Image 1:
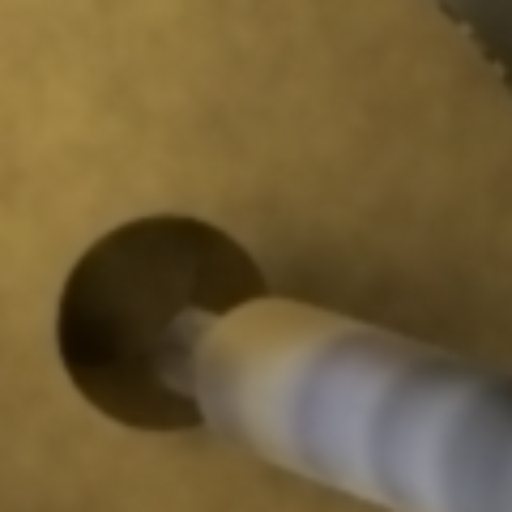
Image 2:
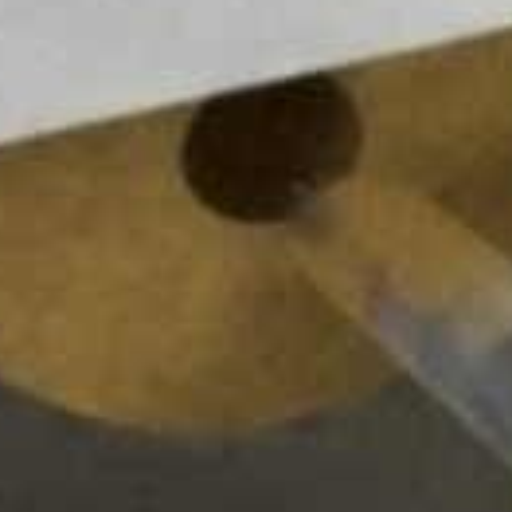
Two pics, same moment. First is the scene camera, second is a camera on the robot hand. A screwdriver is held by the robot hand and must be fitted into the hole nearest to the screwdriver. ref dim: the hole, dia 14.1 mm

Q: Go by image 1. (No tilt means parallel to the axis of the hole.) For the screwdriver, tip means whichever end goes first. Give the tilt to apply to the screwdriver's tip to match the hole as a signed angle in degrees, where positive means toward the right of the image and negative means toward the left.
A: +14.6°
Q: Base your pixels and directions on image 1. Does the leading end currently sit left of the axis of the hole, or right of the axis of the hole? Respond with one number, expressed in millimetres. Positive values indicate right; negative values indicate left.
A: 0
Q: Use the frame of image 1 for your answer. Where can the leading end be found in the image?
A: (175, 342)
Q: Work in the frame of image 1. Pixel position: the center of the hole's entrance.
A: (164, 323)
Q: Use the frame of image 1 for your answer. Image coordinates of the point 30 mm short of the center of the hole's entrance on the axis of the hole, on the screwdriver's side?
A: (250, 395)
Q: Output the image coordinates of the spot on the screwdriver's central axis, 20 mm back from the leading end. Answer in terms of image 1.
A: (311, 391)
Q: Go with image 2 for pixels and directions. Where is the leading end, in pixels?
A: (304, 187)
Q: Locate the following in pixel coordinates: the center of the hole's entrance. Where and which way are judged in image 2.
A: (273, 146)
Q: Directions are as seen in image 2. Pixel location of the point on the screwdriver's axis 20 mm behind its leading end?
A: (395, 261)
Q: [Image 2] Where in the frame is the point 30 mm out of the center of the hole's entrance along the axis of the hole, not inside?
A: (414, 348)
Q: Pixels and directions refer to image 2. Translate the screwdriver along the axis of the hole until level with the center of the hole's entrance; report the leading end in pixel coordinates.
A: (278, 149)
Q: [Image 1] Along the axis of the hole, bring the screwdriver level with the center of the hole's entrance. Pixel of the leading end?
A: (159, 328)
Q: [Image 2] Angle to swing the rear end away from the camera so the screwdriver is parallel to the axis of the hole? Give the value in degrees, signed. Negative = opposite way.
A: 13.1
